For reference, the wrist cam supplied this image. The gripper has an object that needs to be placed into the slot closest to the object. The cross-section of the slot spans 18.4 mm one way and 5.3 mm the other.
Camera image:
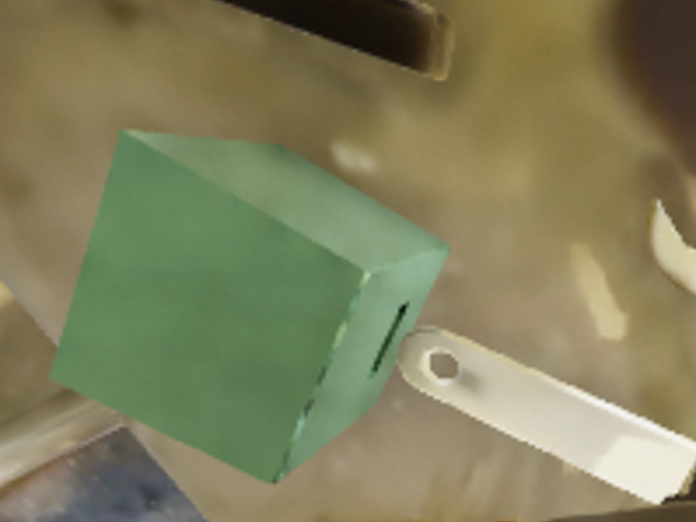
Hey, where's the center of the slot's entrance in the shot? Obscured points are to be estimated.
(387, 341)

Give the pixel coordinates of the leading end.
(399, 344)

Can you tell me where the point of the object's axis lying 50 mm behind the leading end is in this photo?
(609, 443)

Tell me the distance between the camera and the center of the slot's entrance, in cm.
15.5 cm

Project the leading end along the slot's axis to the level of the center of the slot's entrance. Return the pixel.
(393, 341)

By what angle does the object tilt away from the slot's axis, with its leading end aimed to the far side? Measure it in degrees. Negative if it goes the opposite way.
1

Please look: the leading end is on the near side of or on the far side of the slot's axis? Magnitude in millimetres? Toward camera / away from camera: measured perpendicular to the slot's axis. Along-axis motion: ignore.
Hard to tell from this view: somewhere between 7 mm to the near side and 7 mm to the far side. A closer look or another angle would help.

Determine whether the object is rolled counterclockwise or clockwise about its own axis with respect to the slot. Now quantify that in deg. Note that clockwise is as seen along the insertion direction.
Counterclockwise, 4 deg

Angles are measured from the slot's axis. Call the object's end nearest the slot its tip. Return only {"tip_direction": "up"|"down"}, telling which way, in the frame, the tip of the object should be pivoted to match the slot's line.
{"tip_direction": "up"}

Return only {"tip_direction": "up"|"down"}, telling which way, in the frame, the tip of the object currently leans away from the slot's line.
{"tip_direction": "down"}
